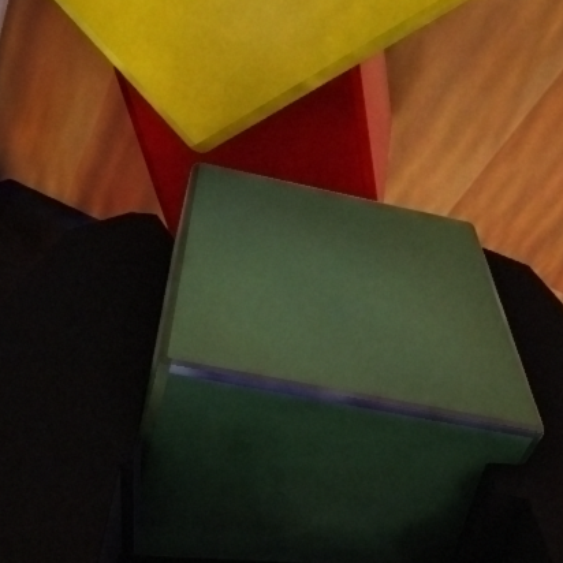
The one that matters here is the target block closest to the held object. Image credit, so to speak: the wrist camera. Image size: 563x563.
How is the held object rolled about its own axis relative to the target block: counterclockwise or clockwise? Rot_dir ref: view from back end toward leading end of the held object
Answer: Clockwise
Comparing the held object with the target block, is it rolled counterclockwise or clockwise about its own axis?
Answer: Clockwise
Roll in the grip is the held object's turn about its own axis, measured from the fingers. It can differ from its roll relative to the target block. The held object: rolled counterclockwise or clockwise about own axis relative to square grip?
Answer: Clockwise
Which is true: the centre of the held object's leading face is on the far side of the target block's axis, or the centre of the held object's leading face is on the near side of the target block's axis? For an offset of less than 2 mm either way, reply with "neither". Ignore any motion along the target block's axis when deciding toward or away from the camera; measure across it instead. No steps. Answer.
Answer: neither
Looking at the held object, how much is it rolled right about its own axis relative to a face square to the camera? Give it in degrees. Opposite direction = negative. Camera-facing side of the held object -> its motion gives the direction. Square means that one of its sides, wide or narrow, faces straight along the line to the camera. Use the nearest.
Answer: 16
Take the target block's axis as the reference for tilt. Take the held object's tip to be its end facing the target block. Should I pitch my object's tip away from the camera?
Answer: No.
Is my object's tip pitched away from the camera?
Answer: Yes.
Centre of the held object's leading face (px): (300, 301)
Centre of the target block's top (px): (252, 157)
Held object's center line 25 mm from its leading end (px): (305, 489)
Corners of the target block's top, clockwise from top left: (107, 63), (354, 41), (381, 241), (170, 249)
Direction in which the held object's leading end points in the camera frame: [-0.01, -0.58, 0.81]
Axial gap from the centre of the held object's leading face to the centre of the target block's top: 22.6 mm
